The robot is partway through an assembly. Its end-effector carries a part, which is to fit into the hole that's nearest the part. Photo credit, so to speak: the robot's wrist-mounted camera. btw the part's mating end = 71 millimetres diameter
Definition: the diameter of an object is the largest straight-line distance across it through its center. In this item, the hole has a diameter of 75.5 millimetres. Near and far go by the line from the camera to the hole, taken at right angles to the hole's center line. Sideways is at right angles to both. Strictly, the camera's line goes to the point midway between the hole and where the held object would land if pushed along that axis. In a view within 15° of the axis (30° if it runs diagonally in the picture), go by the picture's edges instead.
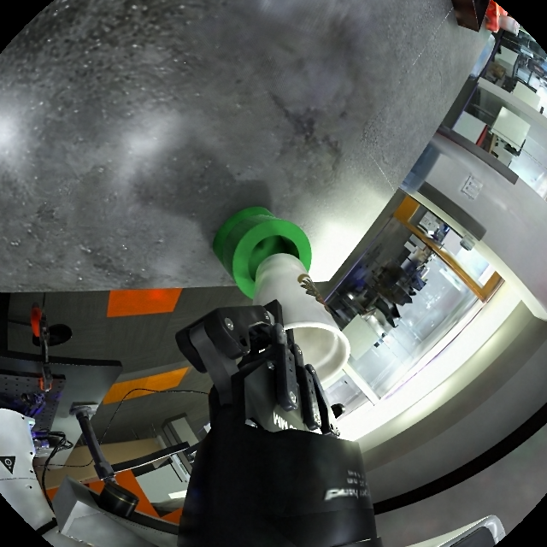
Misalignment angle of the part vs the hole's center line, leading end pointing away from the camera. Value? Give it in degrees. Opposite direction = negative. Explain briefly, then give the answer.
Leading end at [280, 274]
50 mm back along its center line: [285, 296]
If it were straight, that would be at [298, 288]
The difference has a component of 4.6 px nearer to the camera
At about 0.7 px/mm, that's 4.6 / 0.7 = 6.6 mm
Its tail end leans asin(6.6 / 50) = 8° that way, so its leading end points further from the camera
Final answer: 8
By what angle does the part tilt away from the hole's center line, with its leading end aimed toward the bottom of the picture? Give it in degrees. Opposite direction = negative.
-20
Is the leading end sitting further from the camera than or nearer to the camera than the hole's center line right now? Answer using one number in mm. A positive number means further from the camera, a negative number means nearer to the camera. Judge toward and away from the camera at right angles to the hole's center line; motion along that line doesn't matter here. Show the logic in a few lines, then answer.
Leading end at [280, 274], hole at [274, 262]
Gap along the axis ≈ 12.1 mm
Pushed straight in, it lands at [276, 272]
Its miss has a component of 7.0 px further from the camera
Scale that way ≈ 0.64 px/mm
Offset = 7.0 / 0.64 = 10.9 mm
Final answer: 10.9
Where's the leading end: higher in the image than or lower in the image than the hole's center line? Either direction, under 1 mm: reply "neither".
lower
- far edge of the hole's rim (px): [293, 276]
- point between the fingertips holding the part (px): [273, 314]
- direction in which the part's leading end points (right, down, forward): [-0.08, -0.50, 0.86]
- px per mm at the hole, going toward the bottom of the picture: 0.7
